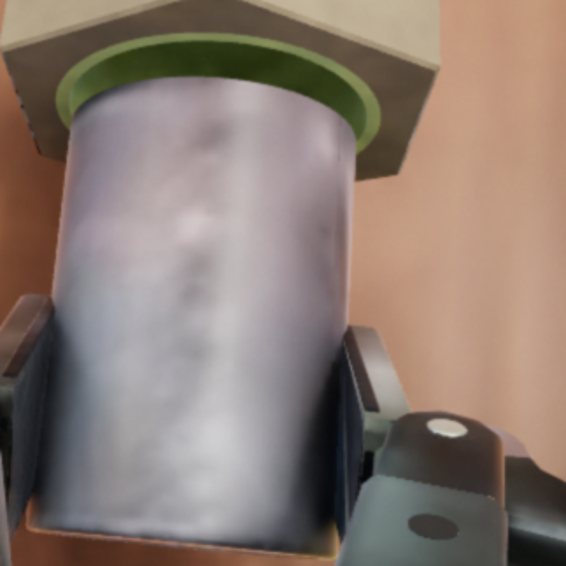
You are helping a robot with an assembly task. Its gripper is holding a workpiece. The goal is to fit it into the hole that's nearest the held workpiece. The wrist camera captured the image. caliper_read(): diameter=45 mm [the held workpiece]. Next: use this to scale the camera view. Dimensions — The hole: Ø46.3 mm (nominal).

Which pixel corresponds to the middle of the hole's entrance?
(216, 118)
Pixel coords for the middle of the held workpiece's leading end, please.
(212, 138)
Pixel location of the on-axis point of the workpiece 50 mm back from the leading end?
(186, 462)
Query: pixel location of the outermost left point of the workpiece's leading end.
(72, 127)
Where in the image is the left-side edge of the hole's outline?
(69, 108)
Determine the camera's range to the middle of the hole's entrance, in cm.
16.3 cm
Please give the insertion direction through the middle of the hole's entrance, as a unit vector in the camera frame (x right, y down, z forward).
[0.08, -0.91, 0.41]
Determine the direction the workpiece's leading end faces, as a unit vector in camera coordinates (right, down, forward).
[0.09, -0.93, 0.35]
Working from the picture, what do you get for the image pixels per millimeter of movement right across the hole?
6.4
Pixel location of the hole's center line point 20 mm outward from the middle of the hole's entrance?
(208, 238)
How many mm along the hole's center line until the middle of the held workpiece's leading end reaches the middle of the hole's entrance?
2 mm
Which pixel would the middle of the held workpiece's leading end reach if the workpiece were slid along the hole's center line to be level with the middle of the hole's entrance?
(213, 128)
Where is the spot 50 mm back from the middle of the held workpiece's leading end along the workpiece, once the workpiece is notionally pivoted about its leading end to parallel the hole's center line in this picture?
(189, 460)
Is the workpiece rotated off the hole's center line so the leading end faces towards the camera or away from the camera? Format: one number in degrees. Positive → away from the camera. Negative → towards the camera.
-3
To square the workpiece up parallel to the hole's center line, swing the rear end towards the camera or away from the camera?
towards
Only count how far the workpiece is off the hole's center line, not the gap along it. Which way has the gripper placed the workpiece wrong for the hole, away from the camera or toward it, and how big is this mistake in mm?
Away from the camera, 3 mm.
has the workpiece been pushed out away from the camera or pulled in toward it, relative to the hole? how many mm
pushed out away from the camera, 3 mm
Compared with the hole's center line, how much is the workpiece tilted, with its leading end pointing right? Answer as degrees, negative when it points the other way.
1
